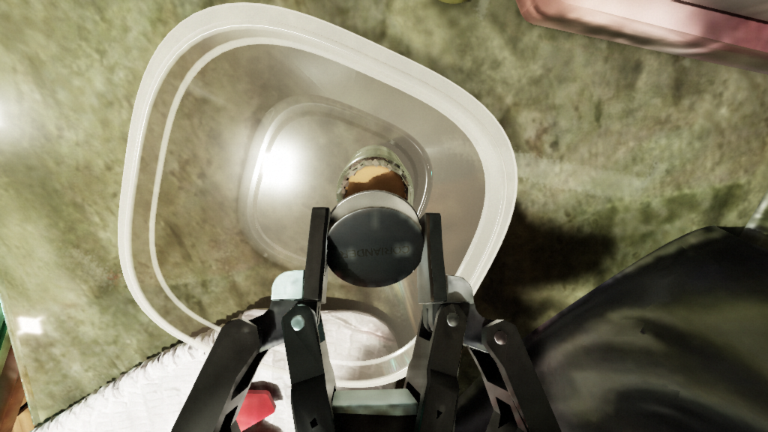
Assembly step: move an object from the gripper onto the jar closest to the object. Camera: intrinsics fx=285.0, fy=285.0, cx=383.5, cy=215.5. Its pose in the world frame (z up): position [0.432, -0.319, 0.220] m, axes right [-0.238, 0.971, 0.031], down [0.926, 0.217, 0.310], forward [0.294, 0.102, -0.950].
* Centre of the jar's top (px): (375, 201)
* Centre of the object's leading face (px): (373, 232)
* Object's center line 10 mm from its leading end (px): (374, 245)
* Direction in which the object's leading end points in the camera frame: [-0.08, -0.51, 0.86]
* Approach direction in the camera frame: [-0.03, -0.31, 0.95]
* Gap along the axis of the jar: 8 mm
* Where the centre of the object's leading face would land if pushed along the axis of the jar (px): (373, 226)
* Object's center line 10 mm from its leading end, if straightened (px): (373, 240)
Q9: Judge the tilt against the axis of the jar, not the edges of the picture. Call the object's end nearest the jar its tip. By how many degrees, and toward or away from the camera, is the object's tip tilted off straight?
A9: 12 degrees, toward the camera.
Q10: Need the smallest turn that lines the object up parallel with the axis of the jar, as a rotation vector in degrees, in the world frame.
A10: [6, -12, 0]
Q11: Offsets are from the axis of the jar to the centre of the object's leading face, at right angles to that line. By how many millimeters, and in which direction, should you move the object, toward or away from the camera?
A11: 13 mm toward the camera
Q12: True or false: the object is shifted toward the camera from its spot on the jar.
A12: False
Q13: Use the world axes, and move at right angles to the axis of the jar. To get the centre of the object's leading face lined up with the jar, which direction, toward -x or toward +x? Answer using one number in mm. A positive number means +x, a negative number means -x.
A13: -13
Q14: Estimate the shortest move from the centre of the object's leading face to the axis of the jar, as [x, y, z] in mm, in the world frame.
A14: [-12.8, -2.0, 0.0]
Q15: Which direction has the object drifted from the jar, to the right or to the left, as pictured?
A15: It has drifted to the left.
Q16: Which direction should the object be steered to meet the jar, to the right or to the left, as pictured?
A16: It should be steered to the right.
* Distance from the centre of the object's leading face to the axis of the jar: 13 mm
